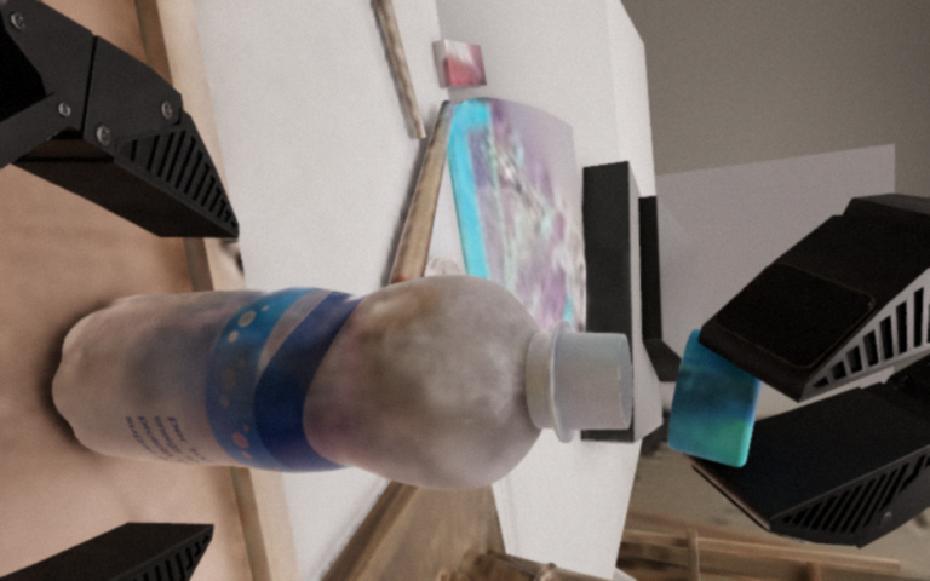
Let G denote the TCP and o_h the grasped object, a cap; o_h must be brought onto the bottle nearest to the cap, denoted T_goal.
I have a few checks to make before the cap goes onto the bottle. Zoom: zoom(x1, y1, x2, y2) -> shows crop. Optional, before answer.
zoom(580, 250, 780, 450)
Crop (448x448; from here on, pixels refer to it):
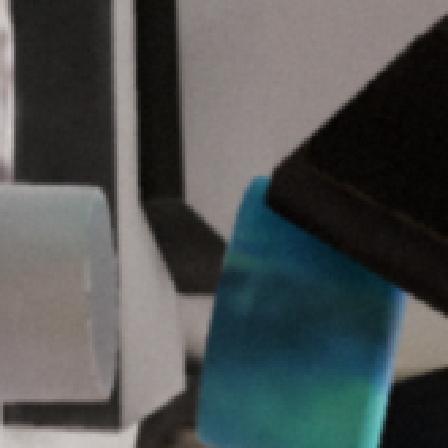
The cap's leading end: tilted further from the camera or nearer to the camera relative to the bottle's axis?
Further
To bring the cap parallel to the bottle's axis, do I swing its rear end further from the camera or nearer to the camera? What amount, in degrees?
Further, 3°
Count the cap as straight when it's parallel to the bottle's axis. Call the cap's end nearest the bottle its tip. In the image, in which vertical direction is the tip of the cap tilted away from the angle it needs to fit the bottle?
Up
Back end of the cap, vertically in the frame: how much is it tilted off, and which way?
14°, down
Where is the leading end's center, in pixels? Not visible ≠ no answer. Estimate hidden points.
(229, 309)
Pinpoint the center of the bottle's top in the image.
(102, 292)
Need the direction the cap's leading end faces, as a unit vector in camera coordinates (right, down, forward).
[-0.86, -0.17, 0.48]
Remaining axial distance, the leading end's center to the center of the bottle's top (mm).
14 mm
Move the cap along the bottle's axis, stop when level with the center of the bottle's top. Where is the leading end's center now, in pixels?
(104, 307)
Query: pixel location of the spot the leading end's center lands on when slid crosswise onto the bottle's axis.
(228, 293)
